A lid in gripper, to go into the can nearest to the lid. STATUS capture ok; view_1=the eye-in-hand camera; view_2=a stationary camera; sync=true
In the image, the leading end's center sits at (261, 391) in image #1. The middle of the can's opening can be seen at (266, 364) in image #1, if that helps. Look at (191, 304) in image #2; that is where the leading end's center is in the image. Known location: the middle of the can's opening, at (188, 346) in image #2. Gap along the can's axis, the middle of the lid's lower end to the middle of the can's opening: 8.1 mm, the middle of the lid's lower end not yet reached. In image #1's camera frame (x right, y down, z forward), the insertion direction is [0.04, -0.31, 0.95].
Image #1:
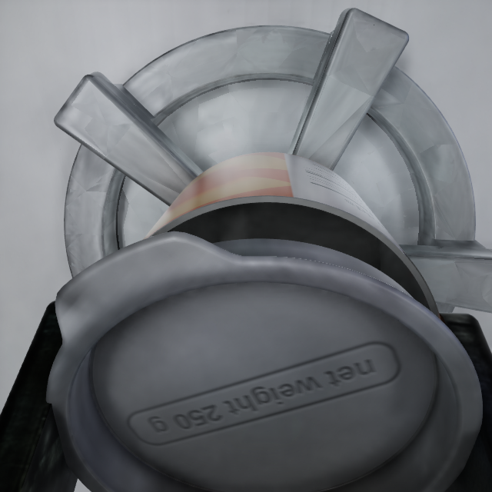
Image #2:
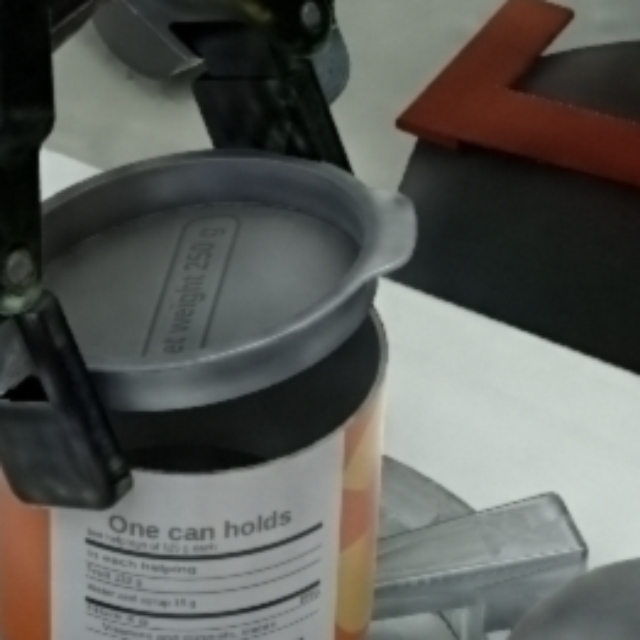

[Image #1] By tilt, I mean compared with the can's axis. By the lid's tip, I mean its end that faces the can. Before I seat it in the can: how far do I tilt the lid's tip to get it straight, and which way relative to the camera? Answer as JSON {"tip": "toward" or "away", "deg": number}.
{"tip": "away", "deg": 12.8}
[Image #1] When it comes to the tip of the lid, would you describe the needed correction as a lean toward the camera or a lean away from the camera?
Away
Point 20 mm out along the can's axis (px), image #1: (266, 438)
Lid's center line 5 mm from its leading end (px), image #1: (260, 415)
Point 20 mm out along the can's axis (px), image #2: (189, 249)
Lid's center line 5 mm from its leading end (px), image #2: (185, 277)
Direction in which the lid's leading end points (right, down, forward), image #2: [0.13, 0.85, 0.52]
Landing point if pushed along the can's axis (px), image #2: (190, 343)
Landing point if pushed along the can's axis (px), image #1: (261, 365)
